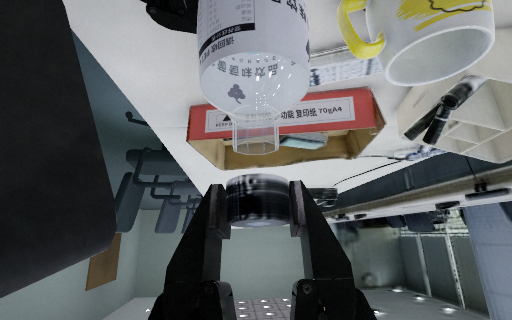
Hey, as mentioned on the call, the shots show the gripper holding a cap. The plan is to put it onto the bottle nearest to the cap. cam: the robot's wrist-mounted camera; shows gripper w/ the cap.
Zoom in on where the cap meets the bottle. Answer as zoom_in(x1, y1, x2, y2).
zoom_in(170, 100, 330, 260)
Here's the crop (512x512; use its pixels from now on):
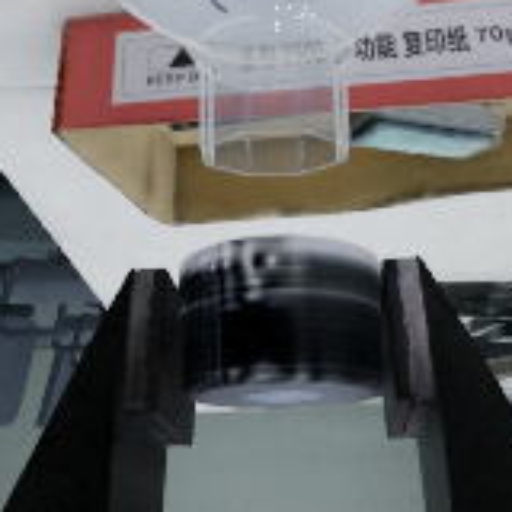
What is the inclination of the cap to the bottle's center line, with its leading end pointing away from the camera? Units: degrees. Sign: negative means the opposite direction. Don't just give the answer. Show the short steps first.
If it were straight, the cap would be seen about 79° from end-on
It's seen about 73° from end-on
Its rear end leans 79 - 73 = 6° nearer to the camera, so its leading end points further from the camera
Answer: 6
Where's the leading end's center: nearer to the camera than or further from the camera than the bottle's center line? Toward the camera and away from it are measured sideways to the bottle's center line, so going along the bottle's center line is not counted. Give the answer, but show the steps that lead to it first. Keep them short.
Leading end at (279, 266), bottle at (274, 155)
Gap along the axis ≈ 19.9 mm
Pushed straight on, it lands at (275, 148)
Its miss has a component of 7.5 px nearer to the camera
Scale that way ≈ 1.93 px/mm
Offset = 7.5 / 1.93 = 3.9 mm
Answer: Nearer
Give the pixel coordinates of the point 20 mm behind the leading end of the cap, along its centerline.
(282, 395)
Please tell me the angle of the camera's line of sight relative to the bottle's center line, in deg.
71°
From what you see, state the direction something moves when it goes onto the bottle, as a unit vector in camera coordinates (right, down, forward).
[-0.03, -0.96, 0.28]
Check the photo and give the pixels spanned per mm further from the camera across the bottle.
1.9
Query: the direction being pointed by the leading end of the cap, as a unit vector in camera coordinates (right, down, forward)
[-0.02, -0.93, 0.38]
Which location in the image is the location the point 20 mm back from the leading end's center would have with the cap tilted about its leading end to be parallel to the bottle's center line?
(283, 396)
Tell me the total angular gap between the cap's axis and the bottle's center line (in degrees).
6°
